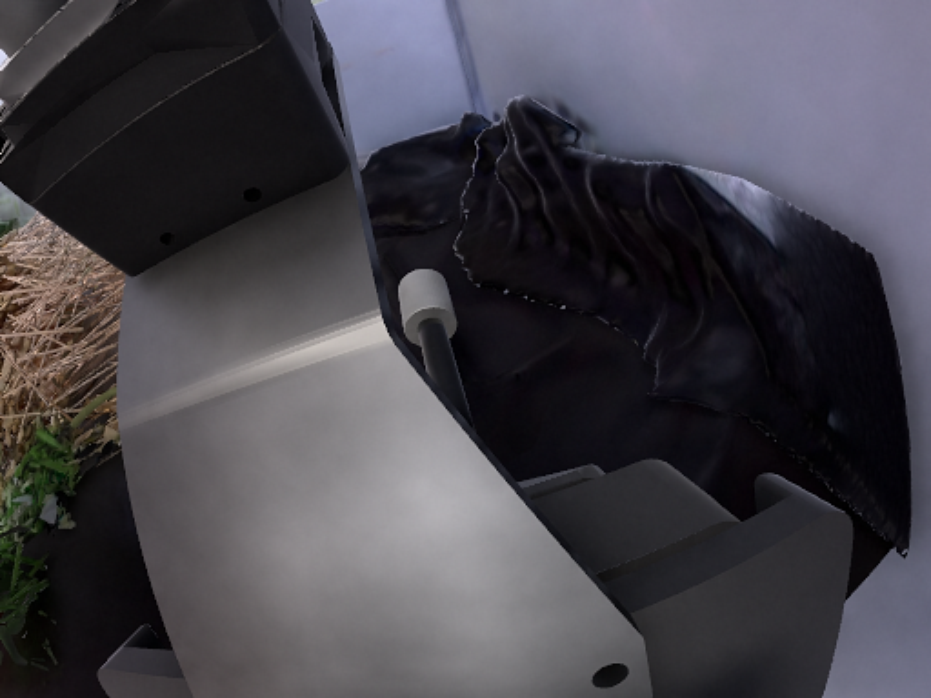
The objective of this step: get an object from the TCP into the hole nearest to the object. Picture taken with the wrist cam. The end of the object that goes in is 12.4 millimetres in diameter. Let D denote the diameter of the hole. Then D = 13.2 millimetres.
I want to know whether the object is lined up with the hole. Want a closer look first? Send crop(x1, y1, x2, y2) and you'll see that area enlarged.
crop(330, 250, 520, 440)
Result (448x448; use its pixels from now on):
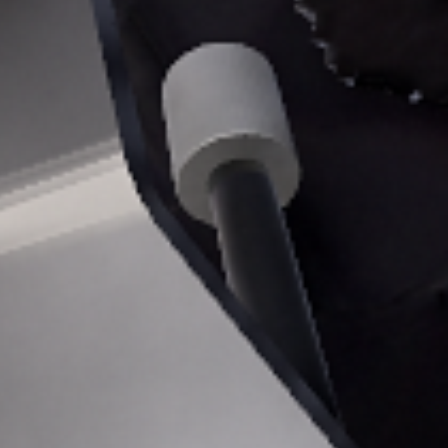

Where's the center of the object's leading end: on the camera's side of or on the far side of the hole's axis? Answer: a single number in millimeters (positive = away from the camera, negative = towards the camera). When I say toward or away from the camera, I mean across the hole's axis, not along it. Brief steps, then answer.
Leading end at x=242, y=195, hole at x=238, y=182
Gap along the axis ≈ 13.3 mm
Pushed straight in, it lands at x=232, y=148
Its miss has a component of 34.3 px towards the camera
Scale that way ≈ 3.72 px/mm
Offset = 34.3 / 3.72 = 9.2 mm
Final answer: -9.2

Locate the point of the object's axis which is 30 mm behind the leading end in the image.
x=272, y=316

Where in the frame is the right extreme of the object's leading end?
x=275, y=187

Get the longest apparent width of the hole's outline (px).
64 px

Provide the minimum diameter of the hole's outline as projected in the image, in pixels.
47 px

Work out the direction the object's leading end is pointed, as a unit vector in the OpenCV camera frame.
[-0.22, -0.70, 0.68]

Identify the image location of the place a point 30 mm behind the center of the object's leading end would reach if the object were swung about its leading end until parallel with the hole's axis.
x=269, y=318

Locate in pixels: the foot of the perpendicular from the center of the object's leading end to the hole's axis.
x=248, y=228

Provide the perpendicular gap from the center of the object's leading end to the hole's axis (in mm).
9.2 mm
